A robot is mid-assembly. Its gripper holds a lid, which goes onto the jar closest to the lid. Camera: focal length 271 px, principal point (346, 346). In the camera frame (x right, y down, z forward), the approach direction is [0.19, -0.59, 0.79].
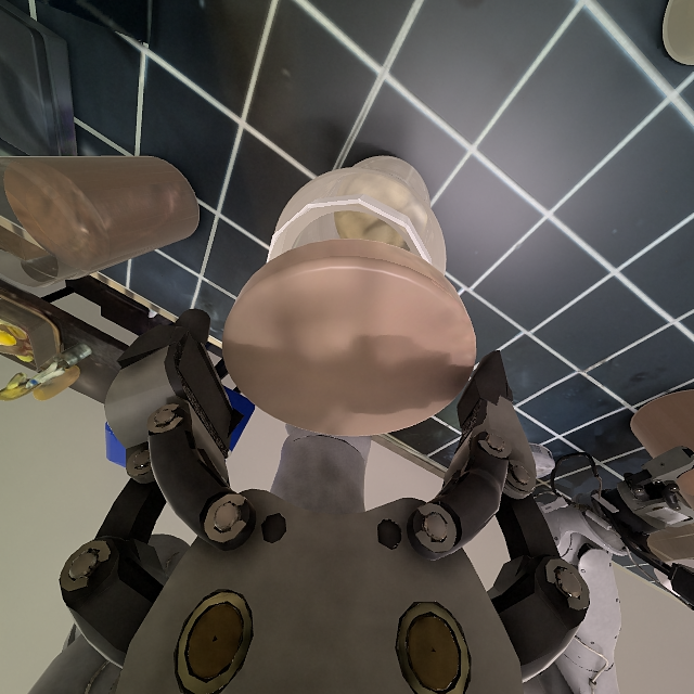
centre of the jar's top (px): (344, 294)
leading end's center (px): (348, 348)
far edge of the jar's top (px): (324, 355)
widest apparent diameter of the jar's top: 172 px
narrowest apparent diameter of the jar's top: 155 px
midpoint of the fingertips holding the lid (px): (348, 339)
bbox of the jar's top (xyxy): [264, 200, 432, 359]
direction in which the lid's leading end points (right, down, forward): [0.03, -0.69, 0.73]
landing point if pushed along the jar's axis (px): (352, 336)
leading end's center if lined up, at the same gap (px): (340, 304)
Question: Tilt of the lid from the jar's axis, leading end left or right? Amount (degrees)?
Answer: 11° left
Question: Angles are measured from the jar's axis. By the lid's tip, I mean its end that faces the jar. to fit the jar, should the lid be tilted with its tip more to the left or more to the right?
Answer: right
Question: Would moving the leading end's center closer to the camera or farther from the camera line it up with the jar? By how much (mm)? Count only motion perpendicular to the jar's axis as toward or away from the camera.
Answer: 20.7 mm closer
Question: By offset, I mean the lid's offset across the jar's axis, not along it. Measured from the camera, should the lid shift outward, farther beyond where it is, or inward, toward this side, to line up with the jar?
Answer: Inward
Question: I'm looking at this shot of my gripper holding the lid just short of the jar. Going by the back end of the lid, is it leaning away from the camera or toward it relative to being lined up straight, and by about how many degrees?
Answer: Away from the camera, 4°
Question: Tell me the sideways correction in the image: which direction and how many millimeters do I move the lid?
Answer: Left, 10.4 mm
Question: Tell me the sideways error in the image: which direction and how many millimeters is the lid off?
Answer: Right, 10.4 mm
